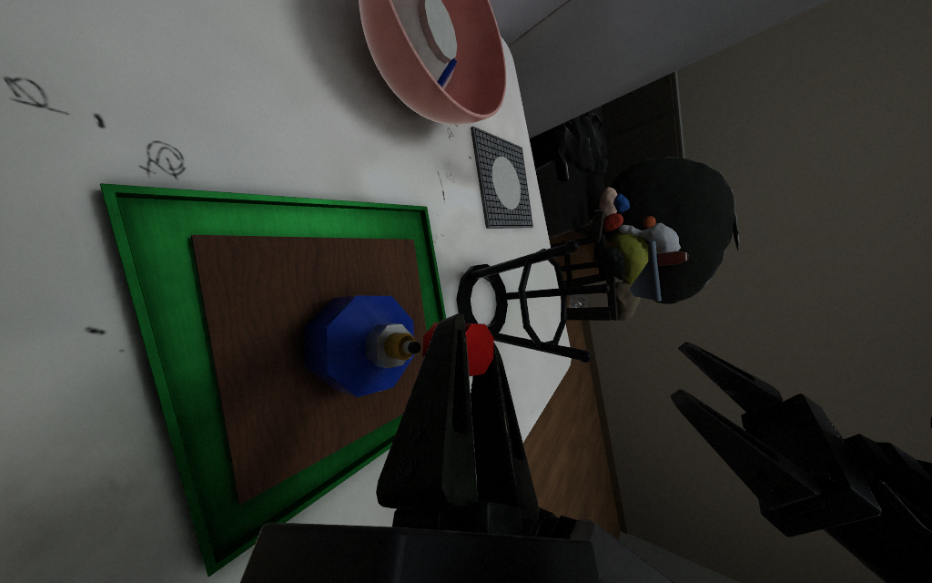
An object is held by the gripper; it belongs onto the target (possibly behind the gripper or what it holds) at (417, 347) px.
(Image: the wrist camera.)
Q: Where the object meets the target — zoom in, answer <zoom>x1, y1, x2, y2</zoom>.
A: <zoom>390, 310, 490, 410</zoom>
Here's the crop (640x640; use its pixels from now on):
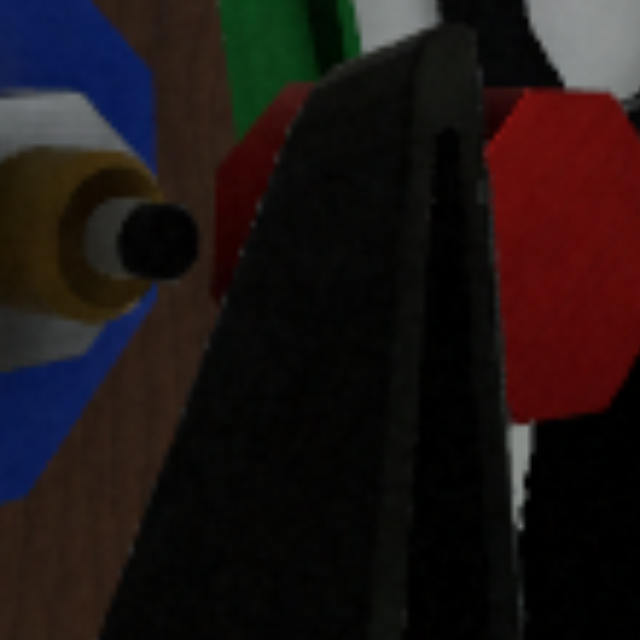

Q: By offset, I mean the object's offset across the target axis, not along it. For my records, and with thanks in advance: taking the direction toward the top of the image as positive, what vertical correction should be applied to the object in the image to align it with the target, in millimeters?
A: -3 mm

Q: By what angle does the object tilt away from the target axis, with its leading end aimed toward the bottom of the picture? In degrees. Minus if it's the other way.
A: 0

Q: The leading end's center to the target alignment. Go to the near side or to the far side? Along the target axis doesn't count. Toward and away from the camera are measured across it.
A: Near side

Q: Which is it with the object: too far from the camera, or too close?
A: Too far from the camera, 2 mm.

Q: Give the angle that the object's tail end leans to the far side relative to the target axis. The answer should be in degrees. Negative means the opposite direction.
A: -2

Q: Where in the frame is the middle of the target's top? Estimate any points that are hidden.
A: (177, 243)

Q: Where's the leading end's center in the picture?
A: (324, 227)

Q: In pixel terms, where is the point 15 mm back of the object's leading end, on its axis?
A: (452, 240)

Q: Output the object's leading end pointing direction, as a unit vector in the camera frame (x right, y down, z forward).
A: [-0.73, 0.06, 0.68]

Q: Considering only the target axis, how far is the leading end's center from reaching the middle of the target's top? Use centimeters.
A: 1.6 cm

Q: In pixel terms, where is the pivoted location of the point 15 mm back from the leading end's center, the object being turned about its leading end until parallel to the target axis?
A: (456, 239)

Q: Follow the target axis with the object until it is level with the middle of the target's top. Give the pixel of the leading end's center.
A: (198, 216)
